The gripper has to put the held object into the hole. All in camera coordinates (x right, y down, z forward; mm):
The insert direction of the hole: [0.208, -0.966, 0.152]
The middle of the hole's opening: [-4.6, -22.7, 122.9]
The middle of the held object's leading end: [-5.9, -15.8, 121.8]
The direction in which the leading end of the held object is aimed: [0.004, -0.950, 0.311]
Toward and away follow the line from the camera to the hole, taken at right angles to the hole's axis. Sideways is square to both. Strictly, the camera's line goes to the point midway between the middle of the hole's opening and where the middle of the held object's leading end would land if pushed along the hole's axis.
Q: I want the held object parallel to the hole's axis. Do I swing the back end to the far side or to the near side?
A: far side
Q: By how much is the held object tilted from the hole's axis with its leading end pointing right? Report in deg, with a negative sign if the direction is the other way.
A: -11
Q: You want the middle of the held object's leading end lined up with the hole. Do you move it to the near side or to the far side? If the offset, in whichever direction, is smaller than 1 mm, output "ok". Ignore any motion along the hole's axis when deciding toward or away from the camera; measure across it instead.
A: ok
